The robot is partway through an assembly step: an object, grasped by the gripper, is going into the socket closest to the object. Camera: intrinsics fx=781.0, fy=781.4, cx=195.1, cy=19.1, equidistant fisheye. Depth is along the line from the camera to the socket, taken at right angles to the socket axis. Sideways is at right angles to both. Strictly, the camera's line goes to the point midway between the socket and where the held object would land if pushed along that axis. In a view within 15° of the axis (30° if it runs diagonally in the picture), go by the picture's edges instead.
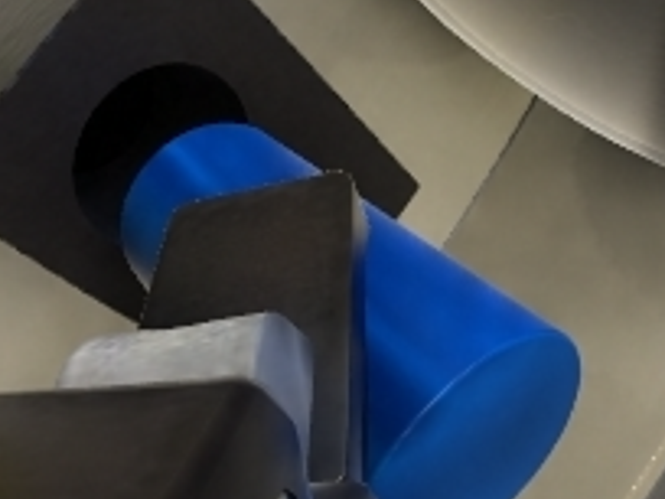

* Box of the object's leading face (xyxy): [119, 121, 292, 294]
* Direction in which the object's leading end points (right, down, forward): [-0.42, -0.22, 0.88]

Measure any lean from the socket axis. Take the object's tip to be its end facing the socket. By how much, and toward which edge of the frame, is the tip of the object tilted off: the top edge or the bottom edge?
4° toward the top edge

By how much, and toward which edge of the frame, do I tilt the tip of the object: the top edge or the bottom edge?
4° toward the bottom edge
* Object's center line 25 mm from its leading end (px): (296, 294)
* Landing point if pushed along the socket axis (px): (184, 193)
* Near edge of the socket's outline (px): (96, 105)
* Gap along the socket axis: 7.8 mm
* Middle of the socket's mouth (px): (166, 160)

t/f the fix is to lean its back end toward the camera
false

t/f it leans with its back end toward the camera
true
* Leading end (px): (209, 212)
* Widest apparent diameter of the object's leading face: 191 px
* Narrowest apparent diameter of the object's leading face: 151 px

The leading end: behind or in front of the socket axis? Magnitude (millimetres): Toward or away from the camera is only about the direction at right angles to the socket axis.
6.8 mm behind
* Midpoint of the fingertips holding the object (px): (312, 301)
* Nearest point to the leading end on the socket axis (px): (190, 177)
